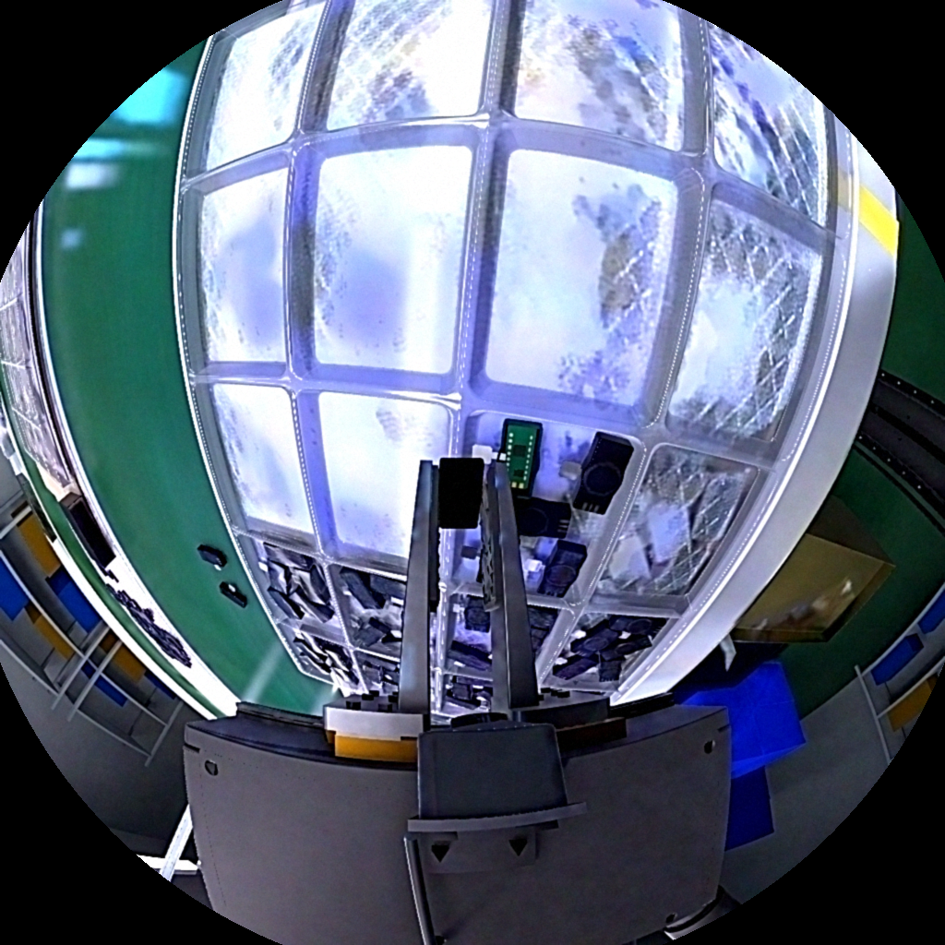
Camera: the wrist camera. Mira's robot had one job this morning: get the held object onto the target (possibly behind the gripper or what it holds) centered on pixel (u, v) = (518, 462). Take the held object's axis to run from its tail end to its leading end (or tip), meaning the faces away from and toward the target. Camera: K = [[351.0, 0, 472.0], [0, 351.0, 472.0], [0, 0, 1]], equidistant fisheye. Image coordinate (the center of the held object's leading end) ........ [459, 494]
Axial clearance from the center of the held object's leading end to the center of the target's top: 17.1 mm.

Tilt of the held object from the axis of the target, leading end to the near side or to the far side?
near side
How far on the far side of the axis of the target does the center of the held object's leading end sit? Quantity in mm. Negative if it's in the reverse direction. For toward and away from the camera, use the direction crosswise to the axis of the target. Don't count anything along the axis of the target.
8.6
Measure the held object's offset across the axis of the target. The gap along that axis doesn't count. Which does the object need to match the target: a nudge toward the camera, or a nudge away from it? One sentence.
It needs a nudge toward the camera.
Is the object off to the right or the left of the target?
It's off to the left.
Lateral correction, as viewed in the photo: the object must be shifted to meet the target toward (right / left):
Right
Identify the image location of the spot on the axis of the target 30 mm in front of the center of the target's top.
[513, 508]
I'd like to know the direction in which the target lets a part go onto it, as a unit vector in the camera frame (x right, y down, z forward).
[0.16, -0.51, 0.85]
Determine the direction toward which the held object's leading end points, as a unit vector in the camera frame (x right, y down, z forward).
[-0.06, -0.63, 0.77]
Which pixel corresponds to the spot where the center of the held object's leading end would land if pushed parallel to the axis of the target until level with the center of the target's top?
[467, 470]
